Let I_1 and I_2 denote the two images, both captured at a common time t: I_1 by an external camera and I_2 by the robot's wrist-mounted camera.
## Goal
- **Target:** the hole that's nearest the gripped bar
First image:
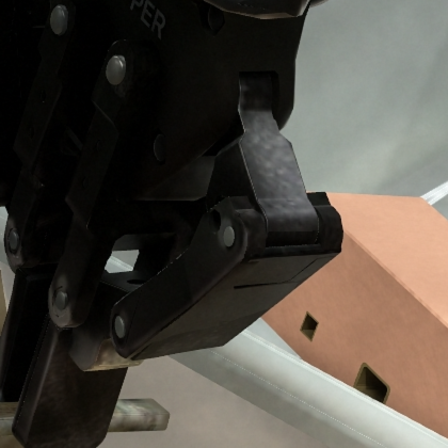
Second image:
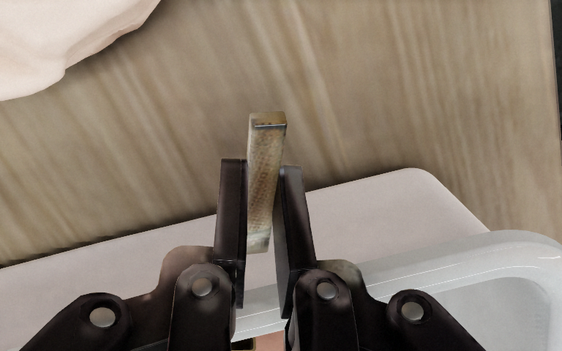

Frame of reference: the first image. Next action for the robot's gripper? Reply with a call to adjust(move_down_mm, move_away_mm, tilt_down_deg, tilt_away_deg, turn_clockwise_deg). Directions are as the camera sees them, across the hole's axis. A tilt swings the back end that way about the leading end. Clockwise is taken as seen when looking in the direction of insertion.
adjust(-5.9, -6.9, -1, -1, 7)
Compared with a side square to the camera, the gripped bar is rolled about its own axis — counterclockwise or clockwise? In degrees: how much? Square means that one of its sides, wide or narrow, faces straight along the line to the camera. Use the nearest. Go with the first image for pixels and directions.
27.0 degrees clockwise
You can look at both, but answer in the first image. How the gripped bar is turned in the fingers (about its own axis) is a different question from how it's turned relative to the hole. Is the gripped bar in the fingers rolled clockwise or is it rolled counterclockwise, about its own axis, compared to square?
Counterclockwise
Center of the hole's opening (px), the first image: (371, 388)
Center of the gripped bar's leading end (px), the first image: (159, 414)
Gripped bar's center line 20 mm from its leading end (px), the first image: (90, 416)
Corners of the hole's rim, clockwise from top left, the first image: (364, 364), (388, 388), (378, 412), (355, 388)
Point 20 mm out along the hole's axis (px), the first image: (310, 388)
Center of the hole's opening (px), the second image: (239, 341)
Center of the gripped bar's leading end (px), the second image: (254, 248)
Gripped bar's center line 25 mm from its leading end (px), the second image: (259, 203)
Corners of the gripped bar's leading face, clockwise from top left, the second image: (239, 243), (266, 240), (268, 253), (241, 255)
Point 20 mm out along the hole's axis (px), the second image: (241, 322)
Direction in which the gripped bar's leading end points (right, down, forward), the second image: [-0.10, 0.65, 0.75]
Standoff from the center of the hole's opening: 61 mm
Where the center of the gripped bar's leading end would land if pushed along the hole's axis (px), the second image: (245, 322)
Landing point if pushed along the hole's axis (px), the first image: (354, 411)
